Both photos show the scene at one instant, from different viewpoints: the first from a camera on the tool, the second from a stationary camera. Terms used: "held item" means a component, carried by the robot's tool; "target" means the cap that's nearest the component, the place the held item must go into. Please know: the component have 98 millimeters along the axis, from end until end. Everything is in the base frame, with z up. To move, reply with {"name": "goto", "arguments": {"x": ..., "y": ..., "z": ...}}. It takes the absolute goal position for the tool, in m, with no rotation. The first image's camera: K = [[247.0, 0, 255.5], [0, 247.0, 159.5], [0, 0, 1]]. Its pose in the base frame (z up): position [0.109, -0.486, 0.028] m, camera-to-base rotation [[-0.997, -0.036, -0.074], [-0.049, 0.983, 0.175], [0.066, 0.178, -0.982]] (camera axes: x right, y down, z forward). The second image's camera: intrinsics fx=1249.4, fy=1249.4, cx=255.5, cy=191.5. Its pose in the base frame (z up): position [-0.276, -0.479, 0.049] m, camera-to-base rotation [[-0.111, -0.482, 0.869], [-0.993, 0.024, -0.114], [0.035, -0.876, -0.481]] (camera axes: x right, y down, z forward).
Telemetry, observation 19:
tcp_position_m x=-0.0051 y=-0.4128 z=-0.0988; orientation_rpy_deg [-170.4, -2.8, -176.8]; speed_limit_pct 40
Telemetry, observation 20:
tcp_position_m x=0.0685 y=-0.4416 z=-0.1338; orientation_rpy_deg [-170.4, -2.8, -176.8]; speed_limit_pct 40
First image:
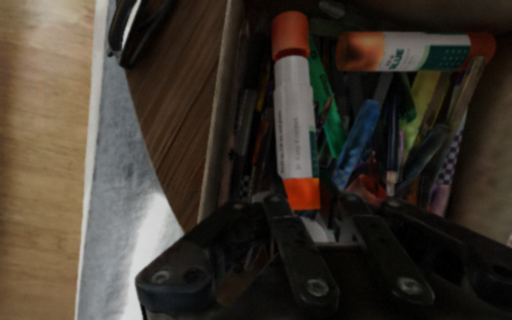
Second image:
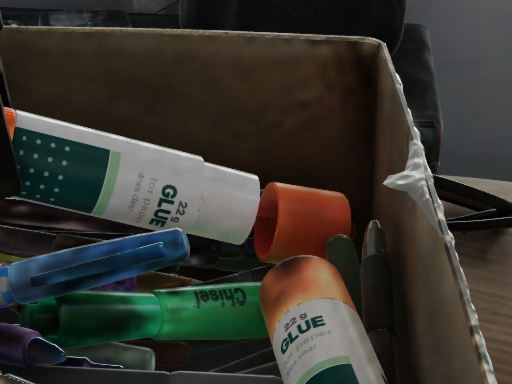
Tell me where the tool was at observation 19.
x=-0.0051 y=-0.4128 z=-0.0988
